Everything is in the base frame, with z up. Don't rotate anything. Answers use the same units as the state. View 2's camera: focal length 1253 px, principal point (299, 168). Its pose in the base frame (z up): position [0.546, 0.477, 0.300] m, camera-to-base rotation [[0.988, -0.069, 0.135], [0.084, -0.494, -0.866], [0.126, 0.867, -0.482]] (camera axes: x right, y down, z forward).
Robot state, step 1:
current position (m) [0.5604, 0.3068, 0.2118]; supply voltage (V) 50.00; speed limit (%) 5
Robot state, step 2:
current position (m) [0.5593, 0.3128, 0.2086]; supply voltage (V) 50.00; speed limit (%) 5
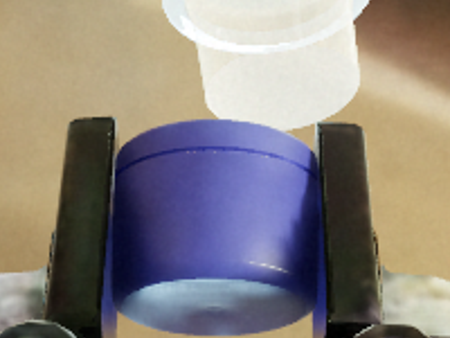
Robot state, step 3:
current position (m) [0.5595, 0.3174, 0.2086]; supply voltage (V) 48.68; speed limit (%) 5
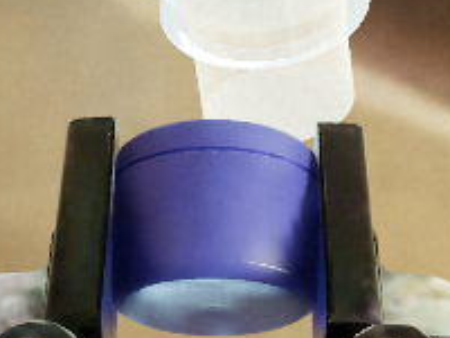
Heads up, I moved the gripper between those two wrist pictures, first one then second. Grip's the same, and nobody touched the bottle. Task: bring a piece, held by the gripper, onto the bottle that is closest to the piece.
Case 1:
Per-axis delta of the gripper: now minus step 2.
[0.0002, 0.0046, 0.0000]

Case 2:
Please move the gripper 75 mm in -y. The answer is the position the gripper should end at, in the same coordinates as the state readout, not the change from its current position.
[0.5595, 0.2424, 0.2086]

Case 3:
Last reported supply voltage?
48.68 V
